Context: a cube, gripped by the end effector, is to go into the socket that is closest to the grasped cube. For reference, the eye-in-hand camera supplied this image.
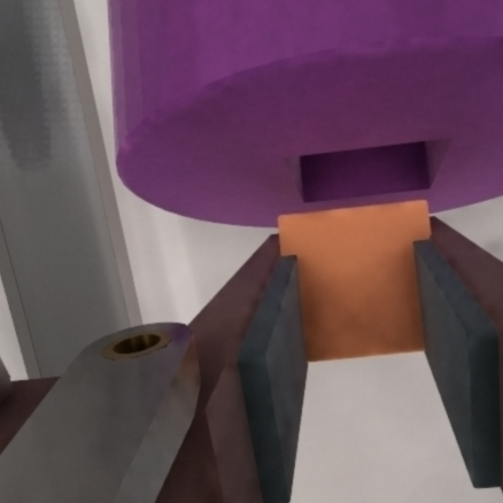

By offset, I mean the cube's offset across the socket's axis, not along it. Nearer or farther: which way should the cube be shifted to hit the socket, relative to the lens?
Nearer
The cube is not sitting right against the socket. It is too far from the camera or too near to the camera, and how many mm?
Too far from the camera, by 4.1 mm.
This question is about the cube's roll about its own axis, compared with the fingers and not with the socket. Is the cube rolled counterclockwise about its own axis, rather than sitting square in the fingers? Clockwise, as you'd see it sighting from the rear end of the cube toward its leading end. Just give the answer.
no
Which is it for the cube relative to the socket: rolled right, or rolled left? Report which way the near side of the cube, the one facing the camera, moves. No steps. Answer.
right
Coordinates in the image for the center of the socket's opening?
[366, 175]
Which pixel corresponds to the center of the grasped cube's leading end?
[351, 223]
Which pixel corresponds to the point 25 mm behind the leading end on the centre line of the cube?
[363, 342]
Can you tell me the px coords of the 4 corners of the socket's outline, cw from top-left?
[283, 157], [453, 137], [430, 188], [303, 203]
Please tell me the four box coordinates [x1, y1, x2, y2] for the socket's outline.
[283, 137, 453, 203]
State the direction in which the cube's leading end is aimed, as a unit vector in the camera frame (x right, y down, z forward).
[-0.10, -0.99, 0.10]
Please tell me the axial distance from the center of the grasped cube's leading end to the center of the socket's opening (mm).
8.8 mm
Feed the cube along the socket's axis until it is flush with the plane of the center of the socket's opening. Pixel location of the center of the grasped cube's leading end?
[347, 183]
